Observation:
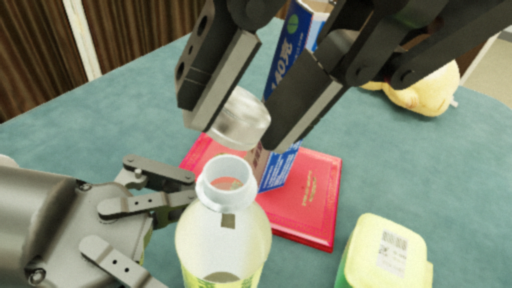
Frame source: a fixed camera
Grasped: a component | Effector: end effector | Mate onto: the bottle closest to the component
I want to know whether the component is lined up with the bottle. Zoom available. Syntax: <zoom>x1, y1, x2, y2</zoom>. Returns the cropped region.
<zoom>150, 90, 310, 250</zoom>
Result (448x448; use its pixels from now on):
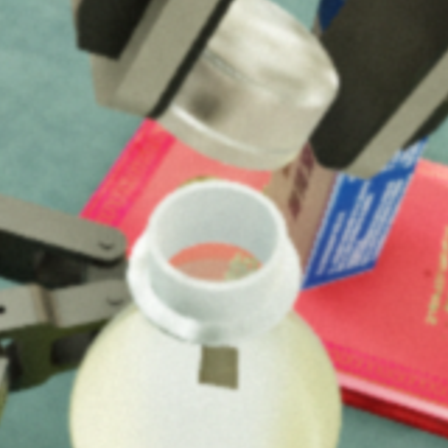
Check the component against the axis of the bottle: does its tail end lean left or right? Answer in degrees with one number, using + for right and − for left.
+25.0
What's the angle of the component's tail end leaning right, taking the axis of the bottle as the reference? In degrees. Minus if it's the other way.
+25.0
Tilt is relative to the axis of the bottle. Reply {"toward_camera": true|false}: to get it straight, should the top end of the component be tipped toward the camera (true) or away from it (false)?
{"toward_camera": true}
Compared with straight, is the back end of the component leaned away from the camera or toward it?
Away from the camera
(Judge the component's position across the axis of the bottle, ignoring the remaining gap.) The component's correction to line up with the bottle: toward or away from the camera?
Away
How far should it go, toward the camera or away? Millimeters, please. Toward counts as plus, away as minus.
-4.7 mm
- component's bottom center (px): (215,100)
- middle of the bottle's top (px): (217,230)
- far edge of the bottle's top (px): (220,178)
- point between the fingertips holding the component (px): (252,68)
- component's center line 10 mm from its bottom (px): (249,47)
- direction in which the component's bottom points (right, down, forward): [-0.52, 0.70, 0.49]
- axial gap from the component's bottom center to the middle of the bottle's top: 35.1 mm
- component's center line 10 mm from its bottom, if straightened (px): (218,45)
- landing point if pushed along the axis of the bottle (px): (206,251)
